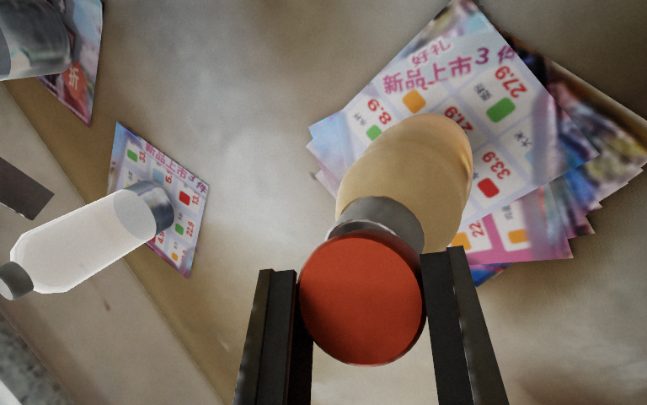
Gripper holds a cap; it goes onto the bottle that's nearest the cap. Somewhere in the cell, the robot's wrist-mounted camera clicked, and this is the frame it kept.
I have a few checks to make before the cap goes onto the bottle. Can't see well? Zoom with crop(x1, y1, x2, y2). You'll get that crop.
crop(280, 160, 480, 360)
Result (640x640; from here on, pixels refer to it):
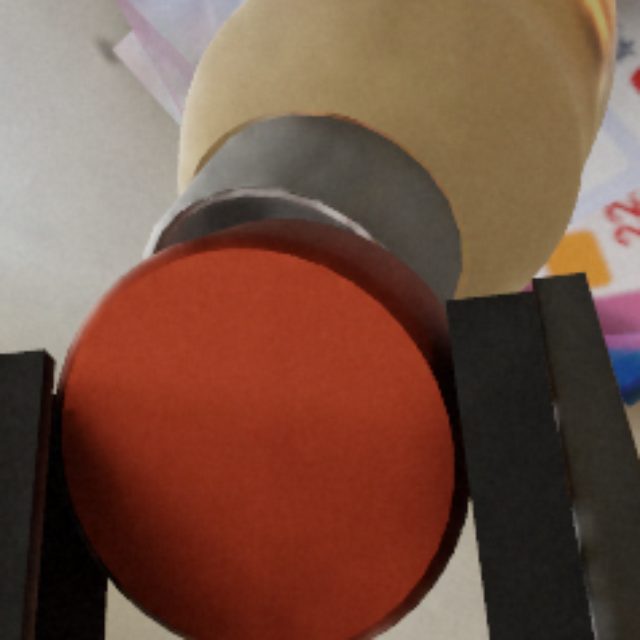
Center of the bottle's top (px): (279, 316)
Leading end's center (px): (287, 402)
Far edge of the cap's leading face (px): (199, 552)
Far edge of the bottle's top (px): (228, 416)
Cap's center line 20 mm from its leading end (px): (247, 450)
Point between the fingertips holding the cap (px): (260, 359)
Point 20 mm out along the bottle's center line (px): (218, 423)
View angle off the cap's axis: 16.7°
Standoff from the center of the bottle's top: 11.3 mm
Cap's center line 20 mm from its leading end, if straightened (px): (223, 531)
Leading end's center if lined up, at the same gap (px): (247, 373)
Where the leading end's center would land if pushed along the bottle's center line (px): (316, 343)
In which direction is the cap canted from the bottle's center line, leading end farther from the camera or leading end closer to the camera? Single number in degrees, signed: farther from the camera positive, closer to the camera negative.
26.2
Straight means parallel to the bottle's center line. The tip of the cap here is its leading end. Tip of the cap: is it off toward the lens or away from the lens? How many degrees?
Away from the lens, 26.2°
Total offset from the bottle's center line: 5.3 mm
